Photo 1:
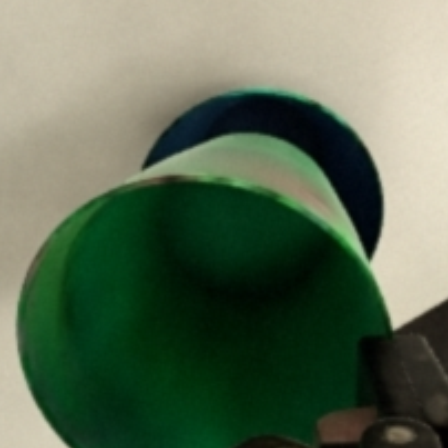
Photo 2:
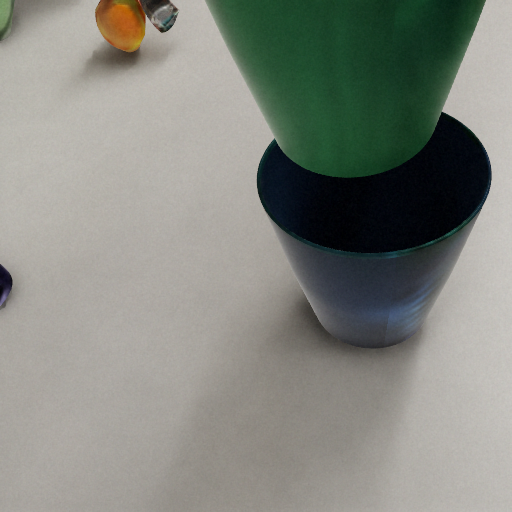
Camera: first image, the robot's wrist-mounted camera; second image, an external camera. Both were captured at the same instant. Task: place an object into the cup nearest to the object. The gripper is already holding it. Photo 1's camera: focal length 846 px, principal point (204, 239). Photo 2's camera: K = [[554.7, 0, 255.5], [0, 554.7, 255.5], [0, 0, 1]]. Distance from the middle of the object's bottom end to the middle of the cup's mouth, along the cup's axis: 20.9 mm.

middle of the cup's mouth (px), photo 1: (257, 214)
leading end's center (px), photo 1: (248, 219)
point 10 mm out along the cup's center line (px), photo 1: (257, 223)
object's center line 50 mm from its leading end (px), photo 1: (224, 294)
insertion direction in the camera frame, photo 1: [0.07, -0.32, 0.95]
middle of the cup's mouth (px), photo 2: (369, 167)
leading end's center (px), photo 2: (352, 115)
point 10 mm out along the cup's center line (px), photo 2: (369, 144)
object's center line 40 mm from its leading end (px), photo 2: (348, 1)
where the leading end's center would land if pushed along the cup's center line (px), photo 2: (353, 164)
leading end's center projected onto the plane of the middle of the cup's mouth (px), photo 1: (249, 199)
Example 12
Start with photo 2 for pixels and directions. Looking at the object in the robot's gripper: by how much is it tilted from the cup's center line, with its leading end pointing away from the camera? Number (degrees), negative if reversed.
+7
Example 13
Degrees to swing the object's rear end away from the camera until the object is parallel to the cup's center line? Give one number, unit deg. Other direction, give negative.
+7
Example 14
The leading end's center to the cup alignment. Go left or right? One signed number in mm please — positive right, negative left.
+5
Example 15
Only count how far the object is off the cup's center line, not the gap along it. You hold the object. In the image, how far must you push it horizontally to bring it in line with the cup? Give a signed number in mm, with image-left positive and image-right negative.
-5 mm
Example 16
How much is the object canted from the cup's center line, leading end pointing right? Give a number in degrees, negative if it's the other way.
+1
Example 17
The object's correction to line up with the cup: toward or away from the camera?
Toward
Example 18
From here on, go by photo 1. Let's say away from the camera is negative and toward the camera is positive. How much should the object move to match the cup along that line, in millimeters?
-5 mm
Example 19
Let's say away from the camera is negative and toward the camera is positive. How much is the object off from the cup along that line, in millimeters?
+5 mm
